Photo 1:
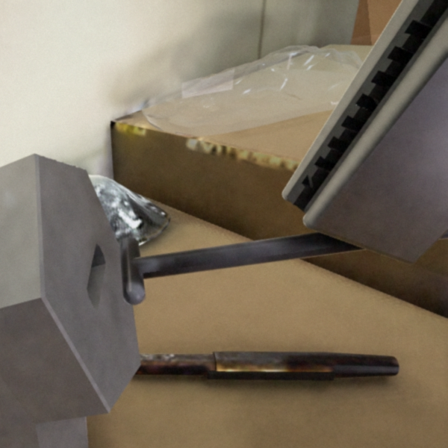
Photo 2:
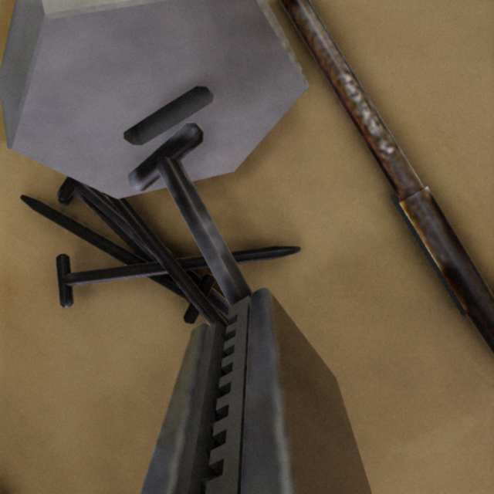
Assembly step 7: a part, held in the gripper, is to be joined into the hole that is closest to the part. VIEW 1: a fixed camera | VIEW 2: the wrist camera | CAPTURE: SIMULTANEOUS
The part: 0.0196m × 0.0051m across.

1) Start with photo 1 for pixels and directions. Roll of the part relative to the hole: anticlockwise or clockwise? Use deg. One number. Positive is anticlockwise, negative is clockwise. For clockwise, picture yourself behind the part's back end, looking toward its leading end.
+9

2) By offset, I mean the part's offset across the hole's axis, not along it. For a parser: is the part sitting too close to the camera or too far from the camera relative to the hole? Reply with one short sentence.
It is too close to the camera.

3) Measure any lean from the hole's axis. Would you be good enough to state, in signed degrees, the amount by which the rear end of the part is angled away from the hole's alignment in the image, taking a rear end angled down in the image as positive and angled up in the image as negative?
+7°

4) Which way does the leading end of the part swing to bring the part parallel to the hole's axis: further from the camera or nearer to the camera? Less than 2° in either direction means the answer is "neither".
further

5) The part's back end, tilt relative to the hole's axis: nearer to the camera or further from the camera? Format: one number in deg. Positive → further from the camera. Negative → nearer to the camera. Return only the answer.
+12

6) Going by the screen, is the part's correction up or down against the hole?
The correction is up on the screen.

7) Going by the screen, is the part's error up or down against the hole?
The error is down on the screen.

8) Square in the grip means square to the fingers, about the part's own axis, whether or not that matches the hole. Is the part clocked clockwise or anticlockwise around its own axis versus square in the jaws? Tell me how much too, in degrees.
10° anticlockwise
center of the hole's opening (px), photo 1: [97, 275]
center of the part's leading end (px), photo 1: [121, 271]
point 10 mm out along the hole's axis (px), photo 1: [137, 264]
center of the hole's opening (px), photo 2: [167, 117]
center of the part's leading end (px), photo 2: [160, 148]
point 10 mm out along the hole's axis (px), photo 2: [180, 155]
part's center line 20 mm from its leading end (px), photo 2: [205, 231]
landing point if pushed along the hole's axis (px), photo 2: [152, 122]
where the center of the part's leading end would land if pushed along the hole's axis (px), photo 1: [93, 278]

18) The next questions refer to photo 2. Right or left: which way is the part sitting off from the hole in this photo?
left

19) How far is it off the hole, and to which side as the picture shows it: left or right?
3.4 mm to the left
